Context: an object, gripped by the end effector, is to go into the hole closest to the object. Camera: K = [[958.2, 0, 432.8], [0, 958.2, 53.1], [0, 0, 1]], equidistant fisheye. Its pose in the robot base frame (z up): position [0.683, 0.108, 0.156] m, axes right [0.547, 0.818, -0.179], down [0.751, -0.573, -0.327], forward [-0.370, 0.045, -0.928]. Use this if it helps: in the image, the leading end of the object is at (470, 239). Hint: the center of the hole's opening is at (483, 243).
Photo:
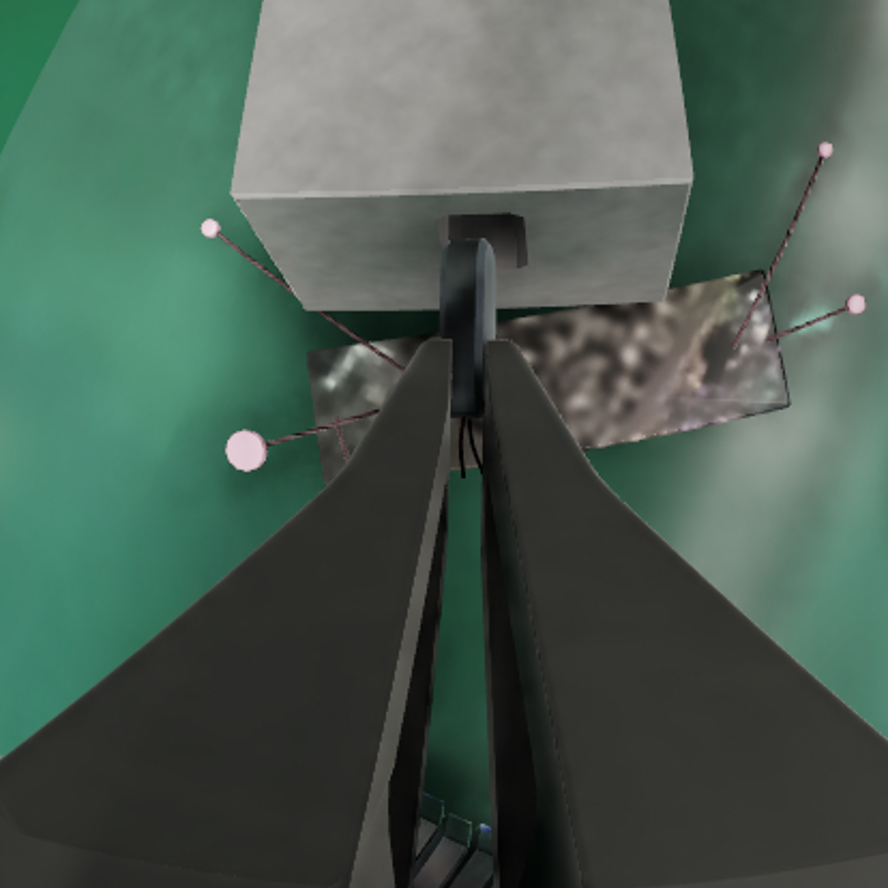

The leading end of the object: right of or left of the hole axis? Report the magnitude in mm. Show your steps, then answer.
Leading end at (470, 239), hole at (483, 243)
Gap along the axis ≈ 0.4 mm
Pushed straight in, it lands at (470, 236)
Its miss has a component of 13.6 px left
Scale that way ≈ 8.23 px/mm
Offset = 13.6 / 8.23 = 1.7 mm
Final answer: 1.7 mm left
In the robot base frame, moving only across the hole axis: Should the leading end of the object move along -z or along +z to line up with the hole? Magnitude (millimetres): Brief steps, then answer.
Move right ≈ 1.7 mm, along [0.57, 0.81, -0.14]
Move farther from the camera ≈ 2.0 mm, along [0.17, -0.28, -0.95]
z: 1.7 × -0.14 + 2.0 × -0.95 = -2.1 mm
Final answer: 2.1 mm -z
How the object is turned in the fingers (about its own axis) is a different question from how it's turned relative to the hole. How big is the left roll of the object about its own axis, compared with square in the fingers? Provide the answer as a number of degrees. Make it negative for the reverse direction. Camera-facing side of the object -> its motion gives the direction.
11
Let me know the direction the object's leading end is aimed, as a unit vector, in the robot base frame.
[-0.82, 0.56, -0.10]
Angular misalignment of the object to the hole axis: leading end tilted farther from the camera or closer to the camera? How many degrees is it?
11° closer
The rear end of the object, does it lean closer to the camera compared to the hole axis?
no
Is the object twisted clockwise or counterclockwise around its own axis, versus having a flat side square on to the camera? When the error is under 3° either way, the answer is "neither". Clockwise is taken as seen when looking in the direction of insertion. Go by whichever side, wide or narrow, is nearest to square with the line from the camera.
counterclockwise
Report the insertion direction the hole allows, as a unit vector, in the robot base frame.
[-0.81, 0.51, -0.30]
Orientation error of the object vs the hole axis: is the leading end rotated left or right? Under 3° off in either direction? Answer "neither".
neither
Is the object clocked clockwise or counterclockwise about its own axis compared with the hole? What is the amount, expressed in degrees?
5° counterclockwise
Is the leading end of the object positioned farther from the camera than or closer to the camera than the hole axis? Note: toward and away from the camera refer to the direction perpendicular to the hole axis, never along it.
closer
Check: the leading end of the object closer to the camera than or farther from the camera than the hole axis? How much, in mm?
2.0 mm closer
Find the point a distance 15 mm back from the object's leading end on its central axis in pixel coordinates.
(467, 363)
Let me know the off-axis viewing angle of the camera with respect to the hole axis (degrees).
65
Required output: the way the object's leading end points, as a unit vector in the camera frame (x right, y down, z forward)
[0.03, -0.91, 0.42]
